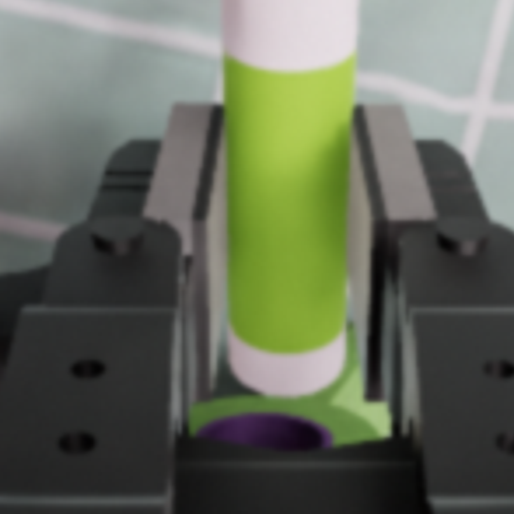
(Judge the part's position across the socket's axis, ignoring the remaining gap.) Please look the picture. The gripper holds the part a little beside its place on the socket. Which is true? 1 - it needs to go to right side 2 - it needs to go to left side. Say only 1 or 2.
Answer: 2

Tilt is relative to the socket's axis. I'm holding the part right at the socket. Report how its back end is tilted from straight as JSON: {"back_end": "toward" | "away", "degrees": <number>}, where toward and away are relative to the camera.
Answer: {"back_end": "toward", "degrees": 20}
